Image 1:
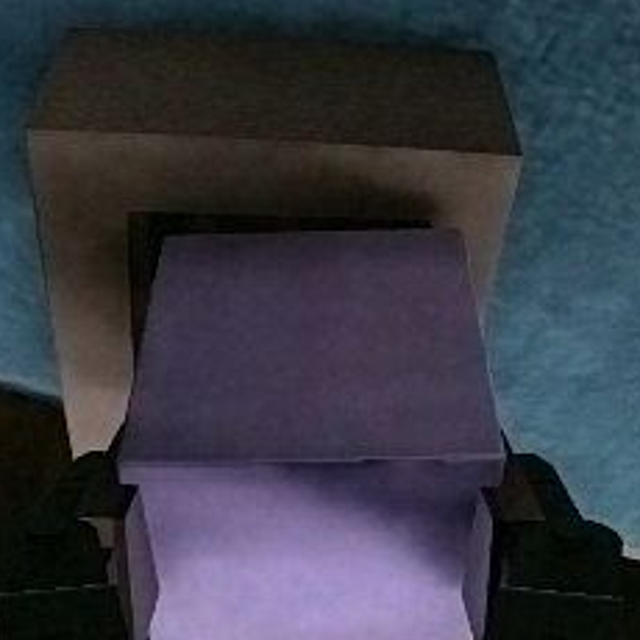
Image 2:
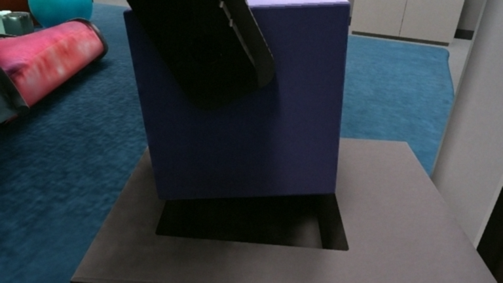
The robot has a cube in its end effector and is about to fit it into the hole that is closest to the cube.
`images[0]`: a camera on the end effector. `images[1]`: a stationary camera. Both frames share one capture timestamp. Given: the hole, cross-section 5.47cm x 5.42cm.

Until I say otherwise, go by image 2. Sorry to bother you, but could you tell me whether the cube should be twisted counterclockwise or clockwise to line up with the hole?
Clockwise

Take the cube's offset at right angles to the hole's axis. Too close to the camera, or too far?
Too far.

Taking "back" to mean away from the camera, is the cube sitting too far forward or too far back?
too far back

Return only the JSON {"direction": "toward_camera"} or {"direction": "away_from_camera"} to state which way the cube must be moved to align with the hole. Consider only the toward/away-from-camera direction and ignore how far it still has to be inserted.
{"direction": "toward_camera"}

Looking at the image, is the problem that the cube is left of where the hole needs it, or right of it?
It's left of it.

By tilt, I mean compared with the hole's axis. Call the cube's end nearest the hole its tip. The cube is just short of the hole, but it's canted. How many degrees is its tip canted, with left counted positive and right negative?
-5°

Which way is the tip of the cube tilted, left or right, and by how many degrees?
Right, 5 degrees

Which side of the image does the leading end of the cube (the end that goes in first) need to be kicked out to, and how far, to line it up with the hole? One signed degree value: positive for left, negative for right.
5°
